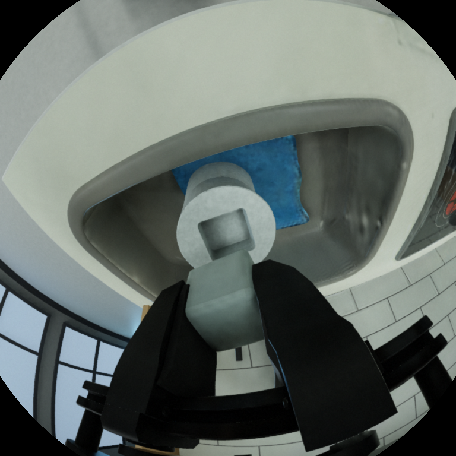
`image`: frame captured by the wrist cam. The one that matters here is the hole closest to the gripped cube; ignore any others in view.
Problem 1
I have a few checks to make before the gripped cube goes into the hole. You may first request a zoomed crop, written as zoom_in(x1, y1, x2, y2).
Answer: zoom_in(110, 140, 310, 340)
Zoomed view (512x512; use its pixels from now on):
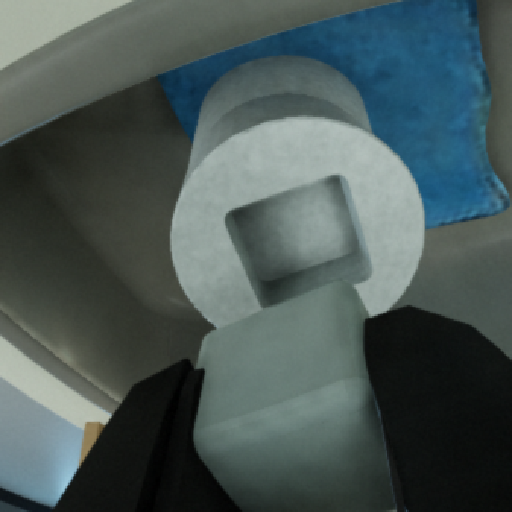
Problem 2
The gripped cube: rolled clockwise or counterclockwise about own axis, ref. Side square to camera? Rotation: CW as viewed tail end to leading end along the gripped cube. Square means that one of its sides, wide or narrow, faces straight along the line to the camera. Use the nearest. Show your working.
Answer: Across its leading end, its midline runs from (239, 385) to (378, 330)
Square to the camera, that would run from (229, 361) to (383, 356)
So it's rolled about 25° counterclockwise
Answer: Counterclockwise
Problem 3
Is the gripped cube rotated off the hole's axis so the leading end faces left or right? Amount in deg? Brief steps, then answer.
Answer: Leading end at (306, 360)
20 mm back along its center line: (309, 458)
If it were straight, that would be at (328, 458)
The difference has a component of 18.1 px left
At about 8.03 px/mm, that's 18.1 / 8.03 = 2.3 mm
Its tail end leans asin(2.3 / 20) = 7° that way, so its leading end points right
Answer: Right, 7°
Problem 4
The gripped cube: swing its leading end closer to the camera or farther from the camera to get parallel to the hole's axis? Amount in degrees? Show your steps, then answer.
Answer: Leading end at (306, 360)
20 mm back along its center line: (309, 458)
If it were straight, that would be at (328, 458)
The difference has a component of 3.1 px closer to the camera
At about 4.76 px/mm, that's 3.1 / 4.76 = 0.7 mm
Its tail end leans asin(0.7 / 20) = 2° that way, so its leading end points farther from the camera
Answer: Closer, 2°
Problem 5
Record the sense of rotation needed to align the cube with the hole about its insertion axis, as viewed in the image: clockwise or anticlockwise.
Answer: clockwise
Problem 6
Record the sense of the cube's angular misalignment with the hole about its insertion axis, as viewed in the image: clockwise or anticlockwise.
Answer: anticlockwise
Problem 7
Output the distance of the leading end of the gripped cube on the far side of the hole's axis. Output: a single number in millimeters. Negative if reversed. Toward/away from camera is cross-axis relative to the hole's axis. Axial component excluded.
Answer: 1.3
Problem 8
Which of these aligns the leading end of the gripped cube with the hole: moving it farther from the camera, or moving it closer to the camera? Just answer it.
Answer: Closer
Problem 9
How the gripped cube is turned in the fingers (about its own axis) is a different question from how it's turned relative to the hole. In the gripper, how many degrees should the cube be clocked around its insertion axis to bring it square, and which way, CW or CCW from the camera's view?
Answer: 8° CW
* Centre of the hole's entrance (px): (302, 247)
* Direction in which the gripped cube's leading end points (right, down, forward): [-0.01, -0.39, 0.92]
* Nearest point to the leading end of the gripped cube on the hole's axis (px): (331, 347)
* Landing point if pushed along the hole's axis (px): (285, 257)
